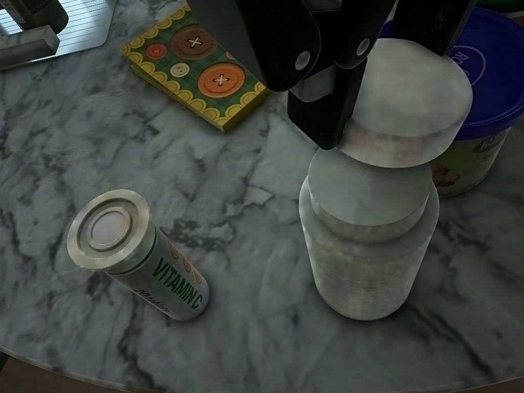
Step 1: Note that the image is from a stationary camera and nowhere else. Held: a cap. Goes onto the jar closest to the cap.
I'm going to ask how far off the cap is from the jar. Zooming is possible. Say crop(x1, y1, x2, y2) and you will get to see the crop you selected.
crop(244, 30, 524, 310)
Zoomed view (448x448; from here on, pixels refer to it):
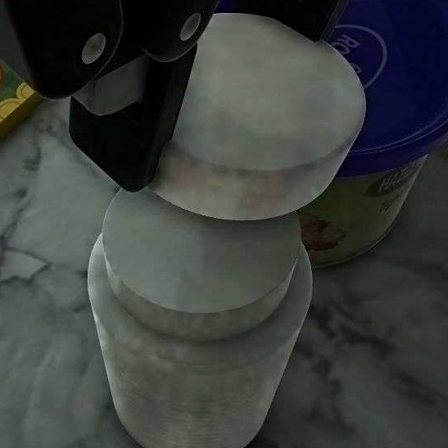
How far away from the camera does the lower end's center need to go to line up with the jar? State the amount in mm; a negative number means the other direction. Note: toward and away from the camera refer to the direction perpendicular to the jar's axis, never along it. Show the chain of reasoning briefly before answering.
Lower end at (227, 134), jar at (198, 228)
Gap along the axis ≈ 7.5 mm
Pushed straight on, it lands at (224, 157)
Its miss has a component of 72.0 px away from the camera
Scale that way ≈ 3.59 px/mm
Offset = 72.0 / 3.59 = 20.1 mm
=> -20.1
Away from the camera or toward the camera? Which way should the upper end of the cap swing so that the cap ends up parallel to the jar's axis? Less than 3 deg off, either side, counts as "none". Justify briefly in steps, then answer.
Lower end at (227, 134)
10 mm back along its center line: (239, 98)
If it were straight, that would be at (230, 99)
The difference has a component of 1.4 px away from the camera
At about 3.51 px/mm, that's 1.4 / 3.51 = 0.4 mm
Its upper end leans asin(0.4 / 10) = 2° that way, so its lower end points toward the camera
=> none
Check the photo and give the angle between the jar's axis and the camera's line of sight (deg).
35 deg
